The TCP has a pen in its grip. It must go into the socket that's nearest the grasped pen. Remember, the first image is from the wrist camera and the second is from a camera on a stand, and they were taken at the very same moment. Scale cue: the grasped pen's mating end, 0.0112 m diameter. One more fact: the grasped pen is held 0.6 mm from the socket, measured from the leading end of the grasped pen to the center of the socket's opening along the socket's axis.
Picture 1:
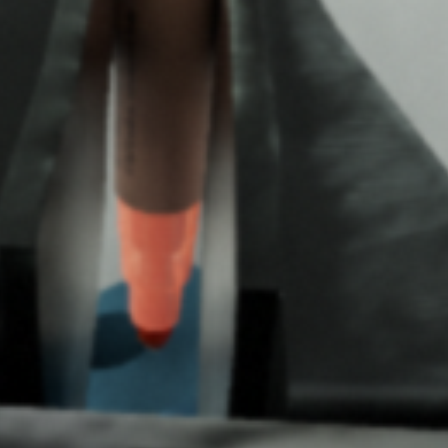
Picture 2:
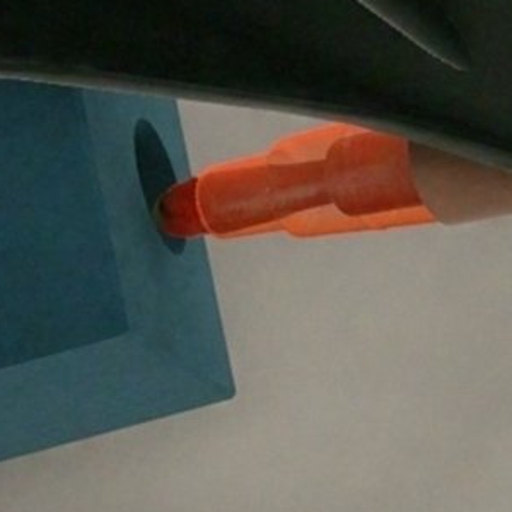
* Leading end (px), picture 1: [154, 346]
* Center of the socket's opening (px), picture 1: [107, 340]
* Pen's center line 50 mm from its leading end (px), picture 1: [167, 19]
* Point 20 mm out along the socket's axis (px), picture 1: [73, 210]
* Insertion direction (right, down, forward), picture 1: [0.17, 0.87, 0.47]
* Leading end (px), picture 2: [154, 217]
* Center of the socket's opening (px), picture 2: [160, 186]
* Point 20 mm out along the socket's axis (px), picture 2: [385, 123]
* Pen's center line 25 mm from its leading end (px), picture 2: [421, 165]
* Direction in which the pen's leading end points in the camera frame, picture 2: [-0.87, 0.15, 0.47]
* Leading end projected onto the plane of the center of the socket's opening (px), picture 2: [147, 219]
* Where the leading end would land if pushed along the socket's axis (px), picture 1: [155, 350]

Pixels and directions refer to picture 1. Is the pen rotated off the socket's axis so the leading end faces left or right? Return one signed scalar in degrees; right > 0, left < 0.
-11

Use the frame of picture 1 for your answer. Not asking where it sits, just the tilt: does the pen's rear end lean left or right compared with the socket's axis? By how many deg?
Right, 11 degrees

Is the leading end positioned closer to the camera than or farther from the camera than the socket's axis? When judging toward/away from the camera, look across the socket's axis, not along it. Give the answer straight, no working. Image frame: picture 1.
Closer

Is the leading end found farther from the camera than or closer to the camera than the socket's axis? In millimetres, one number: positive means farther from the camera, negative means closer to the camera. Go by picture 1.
-4.8

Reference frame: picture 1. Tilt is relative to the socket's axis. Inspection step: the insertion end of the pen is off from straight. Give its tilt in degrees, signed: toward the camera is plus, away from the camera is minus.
-11°

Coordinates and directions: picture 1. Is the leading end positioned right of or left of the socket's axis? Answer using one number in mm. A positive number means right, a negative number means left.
+5.5

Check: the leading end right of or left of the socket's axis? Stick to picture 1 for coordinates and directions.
Right

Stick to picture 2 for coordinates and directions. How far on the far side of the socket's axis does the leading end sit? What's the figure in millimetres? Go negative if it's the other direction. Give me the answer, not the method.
-6.9

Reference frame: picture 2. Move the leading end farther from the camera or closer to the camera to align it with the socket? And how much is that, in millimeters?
Farther, 6.9 mm
